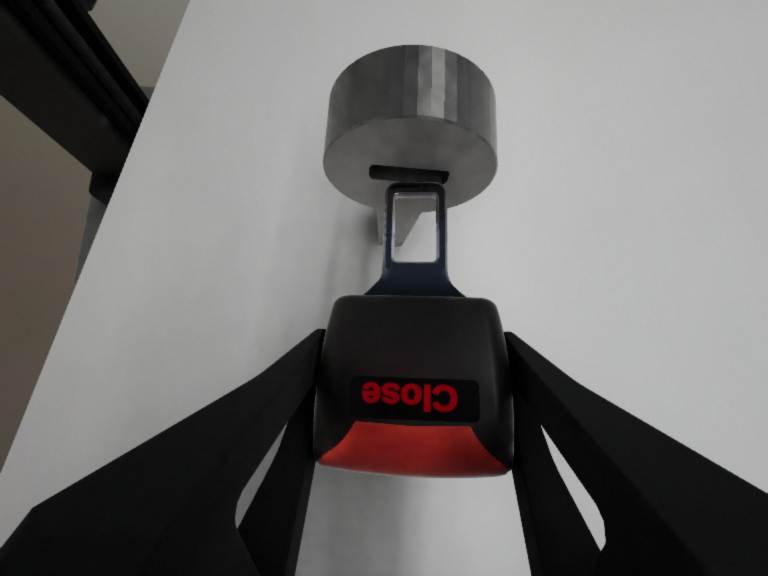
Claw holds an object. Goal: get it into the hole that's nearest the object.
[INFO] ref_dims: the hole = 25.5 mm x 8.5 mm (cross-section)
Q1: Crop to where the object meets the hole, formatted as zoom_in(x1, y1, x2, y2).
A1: zoom_in(290, 130, 560, 400)
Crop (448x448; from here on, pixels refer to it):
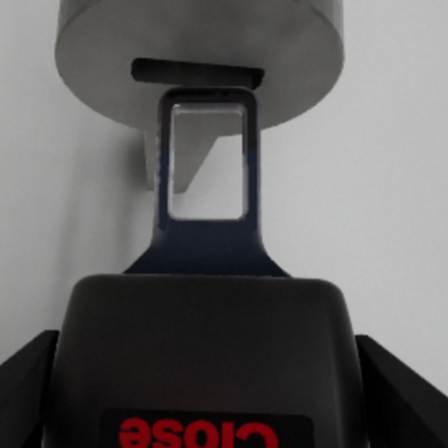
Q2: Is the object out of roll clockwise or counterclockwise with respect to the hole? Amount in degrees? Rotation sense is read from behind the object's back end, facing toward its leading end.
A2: Counterclockwise, 8°
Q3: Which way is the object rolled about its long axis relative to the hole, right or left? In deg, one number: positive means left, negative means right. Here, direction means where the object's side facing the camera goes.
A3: 8
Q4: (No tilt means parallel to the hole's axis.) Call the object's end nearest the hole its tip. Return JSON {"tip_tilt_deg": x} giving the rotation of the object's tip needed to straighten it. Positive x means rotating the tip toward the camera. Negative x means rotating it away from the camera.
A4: {"tip_tilt_deg": 3}
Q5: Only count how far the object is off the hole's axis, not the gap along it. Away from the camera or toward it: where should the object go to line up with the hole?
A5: Toward it
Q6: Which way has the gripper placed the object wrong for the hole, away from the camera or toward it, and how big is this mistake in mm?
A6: Away from the camera, 3.4 mm.
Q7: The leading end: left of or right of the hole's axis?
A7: Right
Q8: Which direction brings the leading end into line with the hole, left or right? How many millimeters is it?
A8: Left, 2.5 mm
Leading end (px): (209, 88)
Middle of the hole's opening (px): (197, 75)
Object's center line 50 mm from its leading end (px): (204, 337)
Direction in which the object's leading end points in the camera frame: [0.04, -0.95, 0.31]
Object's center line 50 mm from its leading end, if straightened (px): (201, 339)
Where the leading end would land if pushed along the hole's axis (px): (209, 84)
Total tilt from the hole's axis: 3°
